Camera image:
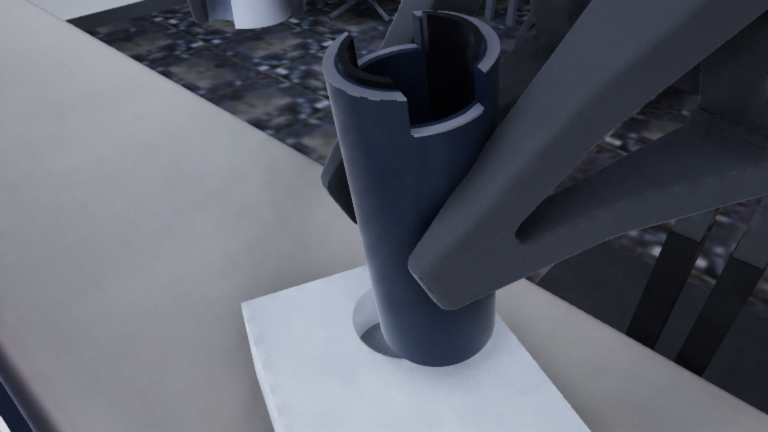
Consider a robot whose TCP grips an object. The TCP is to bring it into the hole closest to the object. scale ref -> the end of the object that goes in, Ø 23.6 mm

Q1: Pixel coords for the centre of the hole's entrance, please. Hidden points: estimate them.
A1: (403, 316)
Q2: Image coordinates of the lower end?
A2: (437, 318)
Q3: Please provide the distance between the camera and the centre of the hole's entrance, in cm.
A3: 13.7 cm
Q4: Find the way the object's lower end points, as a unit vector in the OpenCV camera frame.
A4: [0.13, 0.71, 0.69]
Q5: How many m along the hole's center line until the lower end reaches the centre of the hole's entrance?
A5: 0.0139 m
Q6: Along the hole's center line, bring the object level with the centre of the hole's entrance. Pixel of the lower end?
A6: (433, 360)
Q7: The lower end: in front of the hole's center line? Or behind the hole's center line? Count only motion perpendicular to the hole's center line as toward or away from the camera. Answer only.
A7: In front
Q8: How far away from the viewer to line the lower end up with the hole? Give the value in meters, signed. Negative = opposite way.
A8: 0.0119
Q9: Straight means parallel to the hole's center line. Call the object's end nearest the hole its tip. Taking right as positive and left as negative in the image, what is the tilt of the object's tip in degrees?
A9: 7.1°
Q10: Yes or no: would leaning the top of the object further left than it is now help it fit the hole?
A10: no
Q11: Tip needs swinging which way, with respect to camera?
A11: Toward the camera.
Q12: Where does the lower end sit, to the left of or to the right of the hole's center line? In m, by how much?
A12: 0.0074 m right
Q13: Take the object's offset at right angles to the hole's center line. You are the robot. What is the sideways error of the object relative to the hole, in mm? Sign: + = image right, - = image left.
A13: +7.4 mm
